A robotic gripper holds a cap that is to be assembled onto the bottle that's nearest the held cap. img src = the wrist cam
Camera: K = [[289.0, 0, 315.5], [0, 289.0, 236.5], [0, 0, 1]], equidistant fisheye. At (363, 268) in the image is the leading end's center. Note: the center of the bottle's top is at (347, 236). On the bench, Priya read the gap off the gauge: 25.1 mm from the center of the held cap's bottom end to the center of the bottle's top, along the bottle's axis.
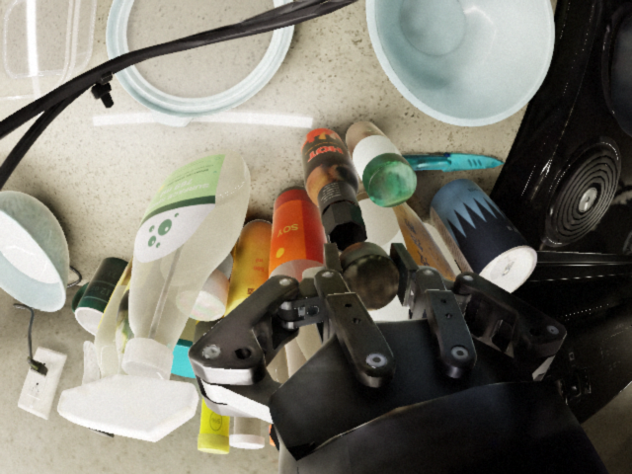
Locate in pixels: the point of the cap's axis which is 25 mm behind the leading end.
(370, 285)
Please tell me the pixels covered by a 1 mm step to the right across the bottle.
1.5
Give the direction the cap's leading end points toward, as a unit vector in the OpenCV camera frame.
[-0.01, -0.26, 0.96]
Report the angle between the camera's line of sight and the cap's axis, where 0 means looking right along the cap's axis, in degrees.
24°
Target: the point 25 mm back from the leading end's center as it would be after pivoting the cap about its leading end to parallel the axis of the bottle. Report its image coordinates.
(372, 300)
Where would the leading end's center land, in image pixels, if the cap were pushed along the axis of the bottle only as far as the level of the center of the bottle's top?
(355, 241)
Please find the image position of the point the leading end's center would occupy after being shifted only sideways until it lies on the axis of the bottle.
(354, 264)
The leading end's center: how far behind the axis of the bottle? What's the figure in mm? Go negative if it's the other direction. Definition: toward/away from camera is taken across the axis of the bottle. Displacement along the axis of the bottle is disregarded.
5.7
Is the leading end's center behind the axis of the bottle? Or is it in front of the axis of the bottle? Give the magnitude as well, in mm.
behind, 5.7 mm
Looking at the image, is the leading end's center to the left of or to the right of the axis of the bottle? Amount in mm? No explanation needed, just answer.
right, 4.7 mm
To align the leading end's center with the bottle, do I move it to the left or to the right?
left
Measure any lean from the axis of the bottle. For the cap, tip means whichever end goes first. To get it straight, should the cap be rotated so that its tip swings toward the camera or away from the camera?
Toward the camera
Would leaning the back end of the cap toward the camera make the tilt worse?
Yes
